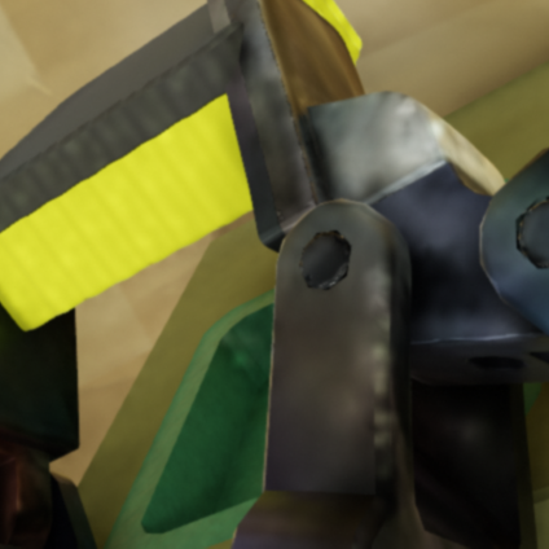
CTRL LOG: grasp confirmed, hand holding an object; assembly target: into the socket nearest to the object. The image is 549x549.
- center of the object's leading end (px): (203, 179)
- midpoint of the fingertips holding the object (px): (127, 92)
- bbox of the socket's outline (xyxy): [130, 198, 492, 546]
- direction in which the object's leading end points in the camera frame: [0.58, 0.81, 0.09]
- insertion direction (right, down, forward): [0.58, 0.81, 0.07]
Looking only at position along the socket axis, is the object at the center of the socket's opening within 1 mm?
no
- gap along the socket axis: 3.11 cm
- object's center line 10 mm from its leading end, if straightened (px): (164, 123)
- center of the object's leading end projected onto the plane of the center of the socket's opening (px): (323, 347)
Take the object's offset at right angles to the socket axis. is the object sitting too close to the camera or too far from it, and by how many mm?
too far from the camera, 2.7 mm
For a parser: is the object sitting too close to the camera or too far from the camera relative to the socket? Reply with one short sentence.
It is too far from the camera.
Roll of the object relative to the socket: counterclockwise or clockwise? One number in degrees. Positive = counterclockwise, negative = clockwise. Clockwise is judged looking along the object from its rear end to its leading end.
-0.1
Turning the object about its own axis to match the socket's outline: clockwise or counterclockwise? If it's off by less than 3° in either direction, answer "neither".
neither
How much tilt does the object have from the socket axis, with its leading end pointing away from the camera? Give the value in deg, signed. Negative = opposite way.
1.2
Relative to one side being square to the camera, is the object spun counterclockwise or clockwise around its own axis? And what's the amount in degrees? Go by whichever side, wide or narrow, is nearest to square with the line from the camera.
27.4° clockwise
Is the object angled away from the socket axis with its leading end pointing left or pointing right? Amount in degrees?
0.6° right
